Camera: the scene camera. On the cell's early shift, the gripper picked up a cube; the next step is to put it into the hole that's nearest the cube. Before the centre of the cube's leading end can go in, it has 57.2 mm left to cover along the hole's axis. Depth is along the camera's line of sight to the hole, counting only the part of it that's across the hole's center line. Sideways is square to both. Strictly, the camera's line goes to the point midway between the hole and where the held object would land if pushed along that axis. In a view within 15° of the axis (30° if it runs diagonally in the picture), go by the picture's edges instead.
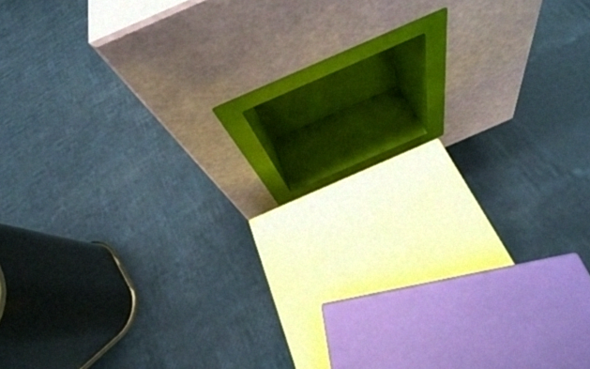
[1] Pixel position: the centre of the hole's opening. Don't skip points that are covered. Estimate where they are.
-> x=348, y=124
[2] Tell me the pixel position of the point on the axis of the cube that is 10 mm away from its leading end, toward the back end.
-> x=462, y=360
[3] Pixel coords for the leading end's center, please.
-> x=445, y=311
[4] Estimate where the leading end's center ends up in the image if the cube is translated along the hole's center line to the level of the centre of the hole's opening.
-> x=348, y=124
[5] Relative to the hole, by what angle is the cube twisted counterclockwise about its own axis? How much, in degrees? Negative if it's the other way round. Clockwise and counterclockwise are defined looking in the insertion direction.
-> 1
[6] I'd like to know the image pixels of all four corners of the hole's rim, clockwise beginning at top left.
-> x=241, y=112, x=425, y=32, x=427, y=133, x=290, y=192
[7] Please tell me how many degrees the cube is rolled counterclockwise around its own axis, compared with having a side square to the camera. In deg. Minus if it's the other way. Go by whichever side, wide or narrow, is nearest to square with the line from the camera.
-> -4
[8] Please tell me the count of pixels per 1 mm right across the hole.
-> 3.1
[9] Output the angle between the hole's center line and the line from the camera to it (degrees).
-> 59
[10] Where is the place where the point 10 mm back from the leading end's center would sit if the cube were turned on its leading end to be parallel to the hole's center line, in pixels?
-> x=470, y=358
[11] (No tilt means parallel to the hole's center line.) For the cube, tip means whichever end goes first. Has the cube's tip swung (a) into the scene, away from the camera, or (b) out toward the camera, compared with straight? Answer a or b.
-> a
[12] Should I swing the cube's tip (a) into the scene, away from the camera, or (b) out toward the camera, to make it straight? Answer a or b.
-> b
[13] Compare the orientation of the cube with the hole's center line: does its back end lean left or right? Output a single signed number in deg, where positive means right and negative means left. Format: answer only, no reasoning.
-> -10
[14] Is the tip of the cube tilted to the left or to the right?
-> The tip is tilted to the right.
